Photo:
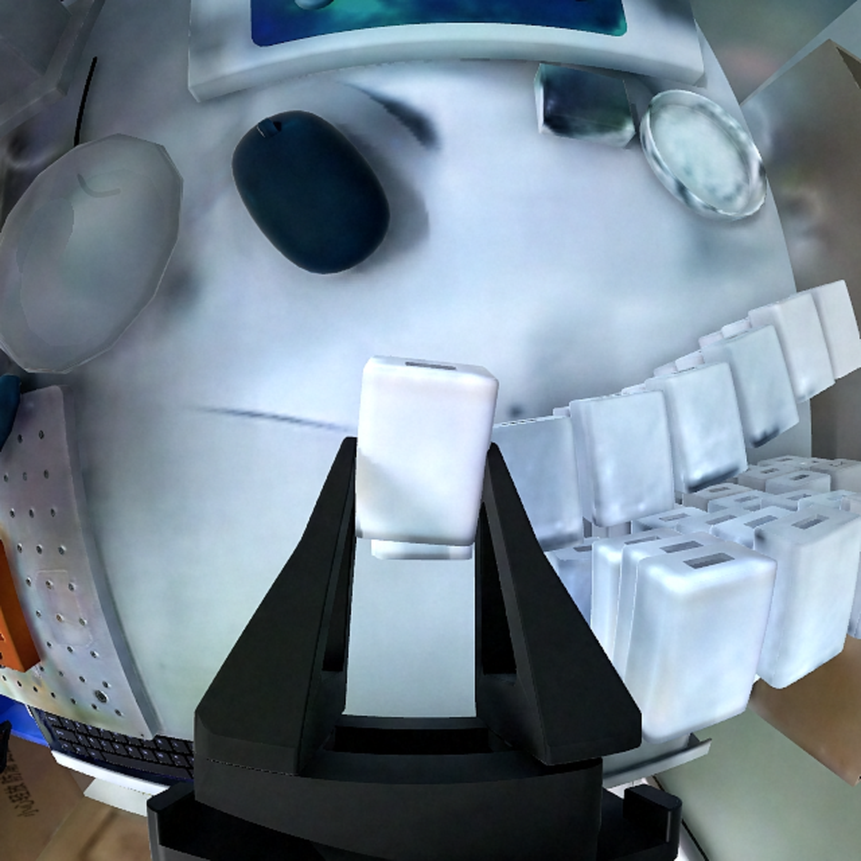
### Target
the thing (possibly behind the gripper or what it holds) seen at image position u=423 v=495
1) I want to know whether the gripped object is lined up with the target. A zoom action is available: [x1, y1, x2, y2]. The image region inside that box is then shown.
[230, 200, 620, 590]
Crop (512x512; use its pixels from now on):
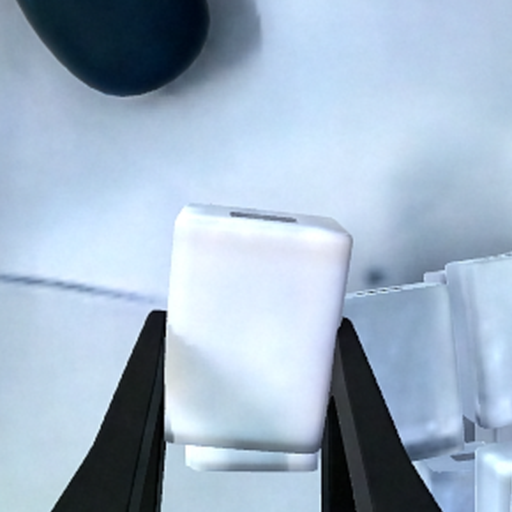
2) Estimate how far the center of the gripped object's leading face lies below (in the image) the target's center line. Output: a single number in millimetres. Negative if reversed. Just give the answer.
-20.7
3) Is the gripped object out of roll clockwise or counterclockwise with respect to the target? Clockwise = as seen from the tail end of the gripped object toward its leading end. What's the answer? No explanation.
Clockwise
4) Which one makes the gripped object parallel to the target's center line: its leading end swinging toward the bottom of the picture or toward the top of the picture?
Down
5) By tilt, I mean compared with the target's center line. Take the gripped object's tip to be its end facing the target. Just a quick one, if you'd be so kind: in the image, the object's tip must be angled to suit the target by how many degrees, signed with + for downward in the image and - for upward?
+15.5°
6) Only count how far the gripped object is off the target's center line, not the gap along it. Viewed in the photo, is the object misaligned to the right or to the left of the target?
Left
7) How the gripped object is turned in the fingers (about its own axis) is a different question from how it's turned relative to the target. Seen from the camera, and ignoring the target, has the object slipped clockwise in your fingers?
Yes
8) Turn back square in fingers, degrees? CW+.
-3.0°
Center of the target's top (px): [254, 387]
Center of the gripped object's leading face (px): [250, 308]
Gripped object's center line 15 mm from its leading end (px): [251, 333]
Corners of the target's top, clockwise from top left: [190, 298], [316, 297], [315, 470], [194, 472]
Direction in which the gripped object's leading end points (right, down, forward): [-0.04, -0.32, 0.95]
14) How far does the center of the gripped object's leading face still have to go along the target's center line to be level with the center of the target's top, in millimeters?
Unclear from nearly end-on: roughly 6 to 22 mm. A look from the side would help.
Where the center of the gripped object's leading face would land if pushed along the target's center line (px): [249, 305]
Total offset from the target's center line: 20.8 mm
